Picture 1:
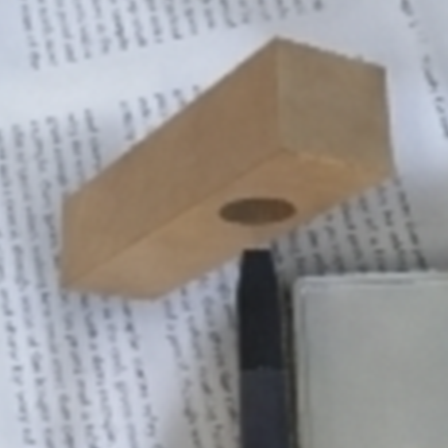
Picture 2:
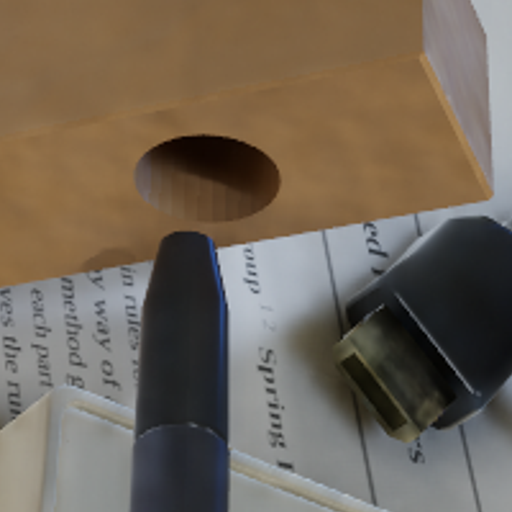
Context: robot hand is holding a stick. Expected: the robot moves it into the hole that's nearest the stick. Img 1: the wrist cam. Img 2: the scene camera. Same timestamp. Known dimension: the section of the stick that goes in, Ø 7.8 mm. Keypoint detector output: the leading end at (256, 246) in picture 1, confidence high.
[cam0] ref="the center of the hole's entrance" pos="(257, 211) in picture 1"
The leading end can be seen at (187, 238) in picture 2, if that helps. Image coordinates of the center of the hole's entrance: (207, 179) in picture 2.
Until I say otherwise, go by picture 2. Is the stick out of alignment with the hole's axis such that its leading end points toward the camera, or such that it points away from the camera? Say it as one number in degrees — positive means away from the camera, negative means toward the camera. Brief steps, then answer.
Leading end at (187, 238)
20 mm back along its center line: (181, 432)
If it were straight, that would be at (178, 431)
The difference has a component of 0.4 px away from the camera
At about 6.17 px/mm, that's 0.4 / 6.17 = 0.1 mm
Its rear end leans asin(0.1 / 20) = 0° that way
Answer: 0
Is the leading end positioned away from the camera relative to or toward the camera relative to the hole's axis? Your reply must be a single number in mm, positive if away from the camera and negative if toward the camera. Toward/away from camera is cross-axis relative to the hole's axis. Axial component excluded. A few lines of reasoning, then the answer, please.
Picture 2: leading end at (187, 238), hole at (207, 179)
Picture 1: leading end at (256, 246), hole at (257, 211)
Let g be the gap along the axis, d the offset away from picture 2's camera, and s the offset to the right in picture 2
s ≈ -1.5 mm
In picture 2 it looks 5.3 mm out along the axis: 0.8 g + 0.59 d = 5.3
In picture 1 it looks -0.4 mm across the axis (right is positive): 0.57 d + 0.82 s = -0.4
Solving: g = 5.6 mm, d = 1.5 mm
Answer: 1.5
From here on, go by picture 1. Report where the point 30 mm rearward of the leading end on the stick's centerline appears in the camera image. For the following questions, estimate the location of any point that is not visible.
(264, 427)
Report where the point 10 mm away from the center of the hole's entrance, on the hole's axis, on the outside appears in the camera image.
(259, 268)
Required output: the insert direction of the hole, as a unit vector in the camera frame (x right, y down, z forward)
[-0.03, -0.93, 0.37]
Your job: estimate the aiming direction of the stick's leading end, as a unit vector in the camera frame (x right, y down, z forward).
[-0.04, -0.93, 0.37]
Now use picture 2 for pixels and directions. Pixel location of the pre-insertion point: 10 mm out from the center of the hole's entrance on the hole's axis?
(203, 271)
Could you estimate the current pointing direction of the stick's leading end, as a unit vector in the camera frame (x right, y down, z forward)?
[0.08, -0.77, 0.63]
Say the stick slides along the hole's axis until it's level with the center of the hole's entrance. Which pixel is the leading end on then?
(189, 188)
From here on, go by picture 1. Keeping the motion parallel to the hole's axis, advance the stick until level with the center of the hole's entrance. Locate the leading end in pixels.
(255, 215)
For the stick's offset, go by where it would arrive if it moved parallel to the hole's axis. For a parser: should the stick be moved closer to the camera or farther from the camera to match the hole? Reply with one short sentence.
It should be moved closer to the camera.
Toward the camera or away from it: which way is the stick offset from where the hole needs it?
Away
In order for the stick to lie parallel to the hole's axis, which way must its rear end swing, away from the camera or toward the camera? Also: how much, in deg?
0°
